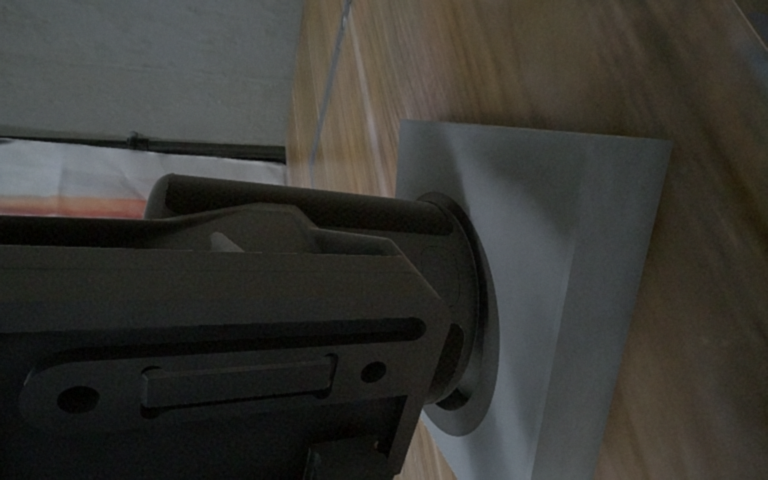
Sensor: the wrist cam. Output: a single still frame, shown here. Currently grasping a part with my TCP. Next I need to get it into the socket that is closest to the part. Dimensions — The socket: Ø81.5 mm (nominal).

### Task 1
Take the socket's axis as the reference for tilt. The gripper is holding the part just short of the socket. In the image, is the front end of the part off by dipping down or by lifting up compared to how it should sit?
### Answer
down
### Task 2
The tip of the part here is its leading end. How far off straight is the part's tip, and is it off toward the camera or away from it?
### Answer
4°, away from the camera
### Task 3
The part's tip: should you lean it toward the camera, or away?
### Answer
toward
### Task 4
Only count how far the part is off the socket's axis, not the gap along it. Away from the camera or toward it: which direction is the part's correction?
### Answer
Away from the camera.
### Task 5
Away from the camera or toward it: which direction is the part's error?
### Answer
Toward the camera.
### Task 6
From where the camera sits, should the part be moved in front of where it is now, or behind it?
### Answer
behind
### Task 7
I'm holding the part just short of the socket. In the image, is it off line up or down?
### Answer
up
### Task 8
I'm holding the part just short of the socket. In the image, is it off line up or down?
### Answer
up
